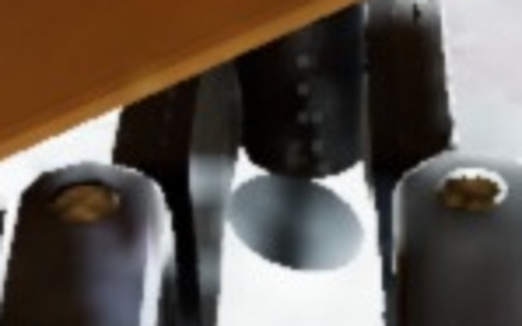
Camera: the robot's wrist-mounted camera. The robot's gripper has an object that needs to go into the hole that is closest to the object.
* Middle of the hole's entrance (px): [295, 221]
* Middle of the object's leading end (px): [306, 156]
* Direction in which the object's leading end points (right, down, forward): [0.08, 0.92, 0.39]
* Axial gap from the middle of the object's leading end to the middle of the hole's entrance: 8 mm
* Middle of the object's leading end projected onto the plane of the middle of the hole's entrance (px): [290, 220]
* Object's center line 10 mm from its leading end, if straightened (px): [326, 71]

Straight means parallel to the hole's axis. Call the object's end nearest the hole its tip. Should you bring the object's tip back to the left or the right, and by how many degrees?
The left, 14.6°

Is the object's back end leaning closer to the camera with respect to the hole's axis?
No
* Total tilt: 14.8°
